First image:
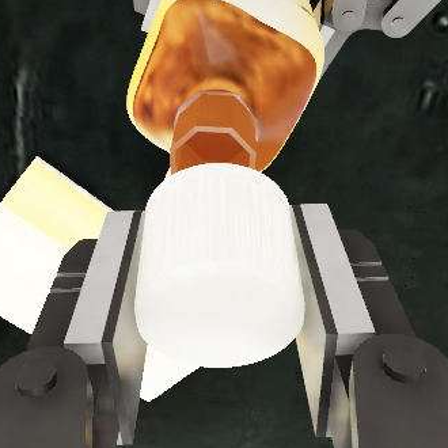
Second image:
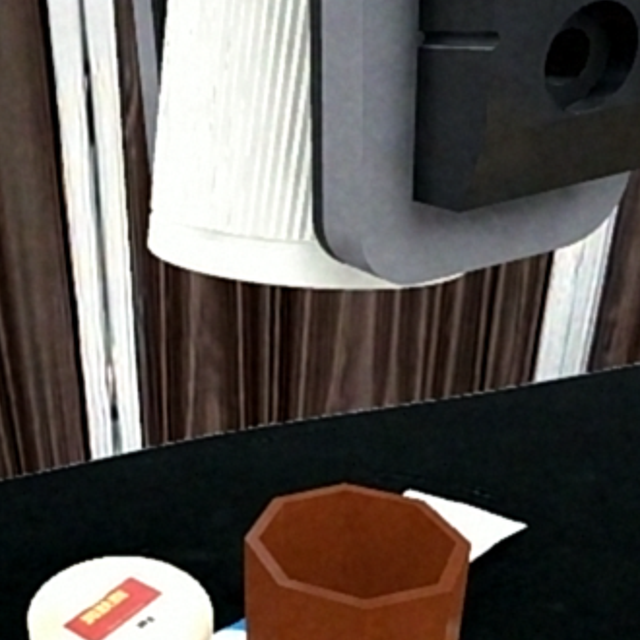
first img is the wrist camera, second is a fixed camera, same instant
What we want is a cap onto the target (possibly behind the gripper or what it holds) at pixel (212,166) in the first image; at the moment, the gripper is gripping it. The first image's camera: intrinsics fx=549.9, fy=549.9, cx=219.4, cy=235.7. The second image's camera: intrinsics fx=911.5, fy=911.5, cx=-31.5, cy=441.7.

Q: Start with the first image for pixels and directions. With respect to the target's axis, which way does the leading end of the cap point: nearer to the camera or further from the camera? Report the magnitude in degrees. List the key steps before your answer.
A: Leading end at (217, 221)
20 mm back along its center line: (219, 299)
If it were straight, that would be at (212, 285)
The difference has a component of 14.2 px further from the camera
At about 4.41 px/mm, that's 14.2 / 4.41 = 3.2 mm
Its back end leans asin(3.2 / 20) = 9° that way, so its leading end points nearer to the camera
Answer: 9 deg nearer

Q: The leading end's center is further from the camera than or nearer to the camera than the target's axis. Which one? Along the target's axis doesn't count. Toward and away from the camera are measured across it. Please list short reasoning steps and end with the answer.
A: The first image: leading end at (217, 221), target at (212, 166)
The second image: leading end at (300, 252), target at (353, 539)
Let g be the gap along the axis, d the offset away from the first image's camera, and s the offset to the right in the first image
s ≈ 2.4 mm
In the first image it looks 10.6 mm out along the axis: 0.47 g + 0.88 d - 0.02 s = 10.6
In the second image it looks 27.2 mm out along the axis: 0.81 g + 0.26 d + 0.52 s = 27.2
Solving: g = 34.0 mm, d = -6.0 mm
Answer: nearer

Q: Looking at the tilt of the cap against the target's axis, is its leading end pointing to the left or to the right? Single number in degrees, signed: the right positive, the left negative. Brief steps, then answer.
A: Leading end at (217, 221)
20 mm back along its center line: (219, 299)
If it were straight, that would be at (212, 285)
The difference has a component of 8.5 px to the right
At about 5.8 px/mm, that's 8.5 / 5.8 = 1.5 mm
Its back end leans asin(1.5 / 20) = 4° that way, so its leading end points to the left
Answer: -4

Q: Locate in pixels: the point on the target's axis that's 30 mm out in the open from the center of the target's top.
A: (205, 232)

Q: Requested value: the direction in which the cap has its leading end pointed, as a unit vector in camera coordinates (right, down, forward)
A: [-0.02, -0.70, 0.71]

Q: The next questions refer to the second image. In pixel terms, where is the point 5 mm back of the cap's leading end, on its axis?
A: (308, 199)

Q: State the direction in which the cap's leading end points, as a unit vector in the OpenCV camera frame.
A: [0.00, 0.91, 0.40]

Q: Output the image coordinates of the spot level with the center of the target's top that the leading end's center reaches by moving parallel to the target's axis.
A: (294, 536)

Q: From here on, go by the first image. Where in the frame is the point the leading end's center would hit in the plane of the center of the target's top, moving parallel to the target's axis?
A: (224, 147)

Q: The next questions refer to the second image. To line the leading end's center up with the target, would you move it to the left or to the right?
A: right

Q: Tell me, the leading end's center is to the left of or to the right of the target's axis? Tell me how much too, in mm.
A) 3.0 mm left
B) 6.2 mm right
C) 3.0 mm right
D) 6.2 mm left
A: D
